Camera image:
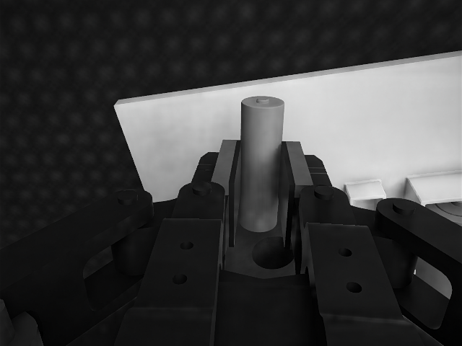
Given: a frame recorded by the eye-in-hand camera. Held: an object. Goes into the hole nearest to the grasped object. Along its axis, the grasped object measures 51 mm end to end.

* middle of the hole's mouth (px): [273, 252]
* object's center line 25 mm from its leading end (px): [260, 166]
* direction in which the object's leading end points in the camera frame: [0.00, 0.90, 0.44]
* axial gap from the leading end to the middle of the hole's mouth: 10 mm
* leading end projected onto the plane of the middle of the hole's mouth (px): [261, 240]
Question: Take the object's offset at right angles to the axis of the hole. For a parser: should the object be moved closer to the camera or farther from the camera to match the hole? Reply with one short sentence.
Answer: It should be moved closer to the camera.
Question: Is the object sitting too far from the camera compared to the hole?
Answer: Yes
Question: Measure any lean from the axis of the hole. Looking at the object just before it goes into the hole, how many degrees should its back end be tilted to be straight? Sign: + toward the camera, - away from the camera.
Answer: +7°
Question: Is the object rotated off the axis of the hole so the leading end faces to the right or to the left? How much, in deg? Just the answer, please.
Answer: 10 degrees left
